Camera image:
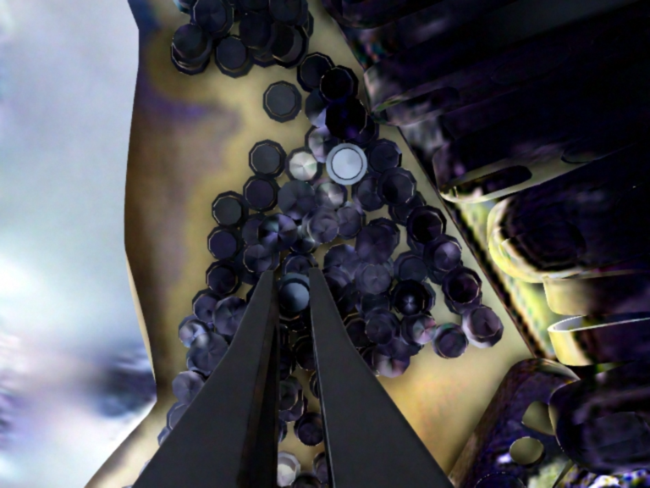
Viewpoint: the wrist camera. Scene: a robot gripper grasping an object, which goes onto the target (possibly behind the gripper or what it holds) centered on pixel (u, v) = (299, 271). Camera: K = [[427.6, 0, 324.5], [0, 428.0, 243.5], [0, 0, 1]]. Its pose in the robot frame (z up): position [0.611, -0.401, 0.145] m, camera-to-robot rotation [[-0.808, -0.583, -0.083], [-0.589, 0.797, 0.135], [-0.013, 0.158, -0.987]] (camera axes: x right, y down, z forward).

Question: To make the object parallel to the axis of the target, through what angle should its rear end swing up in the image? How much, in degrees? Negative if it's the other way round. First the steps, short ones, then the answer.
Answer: Leading end at [294, 291]
10 mm back along its center line: [294, 302]
If it were straight, that would be at [291, 300]
The difference has a component of 2.0 px down in the image
At about 3.29 px/mm, that's 2.0 / 3.29 = 0.6 mm
Its rear end leans asin(0.6 / 10) = 3° that way, so its leading end points up in the image
So: 3
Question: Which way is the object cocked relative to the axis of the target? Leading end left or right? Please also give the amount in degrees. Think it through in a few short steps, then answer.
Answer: Leading end at [294, 291]
10 mm back along its center line: [294, 302]
If it were straight, that would be at [291, 300]
The difference has a component of 2.2 px right
At about 3.4 px/mm, that's 2.2 / 3.4 = 0.6 mm
Its rear end leans asin(0.6 / 10) = 3° that way, so its leading end points left
So: left, 3 degrees
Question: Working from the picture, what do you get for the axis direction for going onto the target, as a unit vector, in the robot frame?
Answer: [0.00, 0.00, -1.00]
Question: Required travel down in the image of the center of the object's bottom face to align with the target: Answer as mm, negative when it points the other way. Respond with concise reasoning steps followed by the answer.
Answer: Leading end at [294, 291], target at [299, 271]
Gap along the axis ≈ 7.8 mm
Pushed straight on, it lands at [296, 285]
Its miss has a component of 13.7 px down in the image
Scale that way ≈ 2.92 px/mm
Offset = 13.7 / 2.92 = 4.7 mm
So: -4.7
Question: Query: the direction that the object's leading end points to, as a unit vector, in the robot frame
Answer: [0.09, -0.01, -1.00]
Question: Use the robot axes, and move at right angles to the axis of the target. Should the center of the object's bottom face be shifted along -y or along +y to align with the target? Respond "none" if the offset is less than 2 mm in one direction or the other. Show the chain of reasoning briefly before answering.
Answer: Move right ≈ 0.9 mm, along [-0.81, -0.59, 0.00]
Move down in the image ≈ -4.7 mm, along [-0.59, 0.81, 0.00]
y: 0.9 × -0.59 + -4.7 × 0.81 = -4.3 mm
So: -y
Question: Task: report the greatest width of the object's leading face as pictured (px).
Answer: 42 px
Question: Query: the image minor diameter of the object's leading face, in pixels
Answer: 39 px
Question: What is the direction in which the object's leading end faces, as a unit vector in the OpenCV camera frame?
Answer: [-0.05, -0.22, 0.97]
